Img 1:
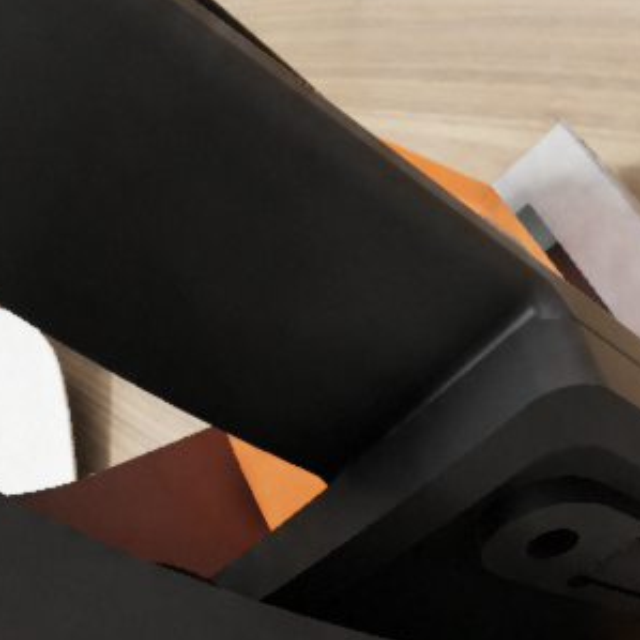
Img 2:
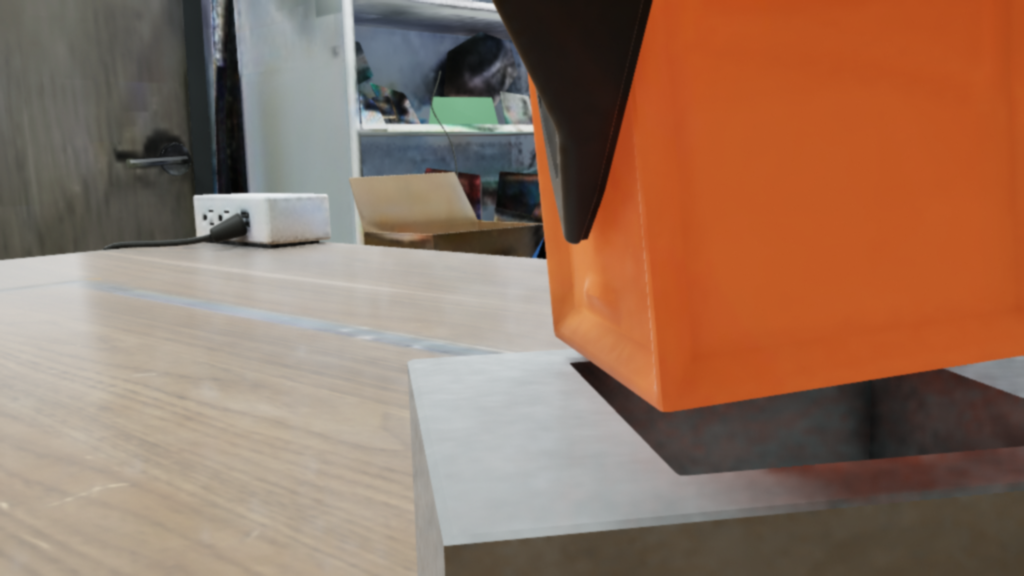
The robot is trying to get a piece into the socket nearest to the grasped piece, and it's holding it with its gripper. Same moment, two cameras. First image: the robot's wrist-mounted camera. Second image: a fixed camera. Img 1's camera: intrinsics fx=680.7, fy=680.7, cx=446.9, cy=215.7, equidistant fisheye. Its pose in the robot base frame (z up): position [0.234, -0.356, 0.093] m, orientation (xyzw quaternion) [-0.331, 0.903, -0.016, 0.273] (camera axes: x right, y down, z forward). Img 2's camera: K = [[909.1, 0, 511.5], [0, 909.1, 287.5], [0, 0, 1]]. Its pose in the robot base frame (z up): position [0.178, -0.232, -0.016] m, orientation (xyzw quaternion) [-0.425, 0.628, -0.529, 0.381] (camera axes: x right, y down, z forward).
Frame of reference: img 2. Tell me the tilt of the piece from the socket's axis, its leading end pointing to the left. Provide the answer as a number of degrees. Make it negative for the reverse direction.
-4.4

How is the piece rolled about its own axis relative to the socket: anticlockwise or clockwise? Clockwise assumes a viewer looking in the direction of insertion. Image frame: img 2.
anticlockwise

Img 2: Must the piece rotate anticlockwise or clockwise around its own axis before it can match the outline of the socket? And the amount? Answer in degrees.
1.8° clockwise

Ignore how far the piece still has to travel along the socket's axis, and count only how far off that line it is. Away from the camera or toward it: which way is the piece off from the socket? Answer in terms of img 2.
away

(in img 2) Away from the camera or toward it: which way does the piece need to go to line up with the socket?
toward

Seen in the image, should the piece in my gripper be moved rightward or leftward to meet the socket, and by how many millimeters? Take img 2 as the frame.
Rightward, 3.9 mm
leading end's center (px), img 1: (474, 349)
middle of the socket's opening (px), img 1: (504, 366)
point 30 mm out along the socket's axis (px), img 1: (440, 363)
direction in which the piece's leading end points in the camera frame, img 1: [0.55, 0.18, 0.82]
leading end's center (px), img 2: (771, 342)
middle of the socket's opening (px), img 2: (799, 393)
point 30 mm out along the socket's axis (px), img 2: (803, 181)
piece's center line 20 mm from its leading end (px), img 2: (762, 206)
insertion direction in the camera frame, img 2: [0.03, 0.99, 0.15]
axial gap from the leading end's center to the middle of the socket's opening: 6.4 mm
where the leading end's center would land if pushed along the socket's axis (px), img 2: (771, 384)
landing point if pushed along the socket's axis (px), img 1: (486, 350)

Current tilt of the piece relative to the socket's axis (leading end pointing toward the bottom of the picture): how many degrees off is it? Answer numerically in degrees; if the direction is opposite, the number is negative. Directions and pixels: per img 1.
-1.5
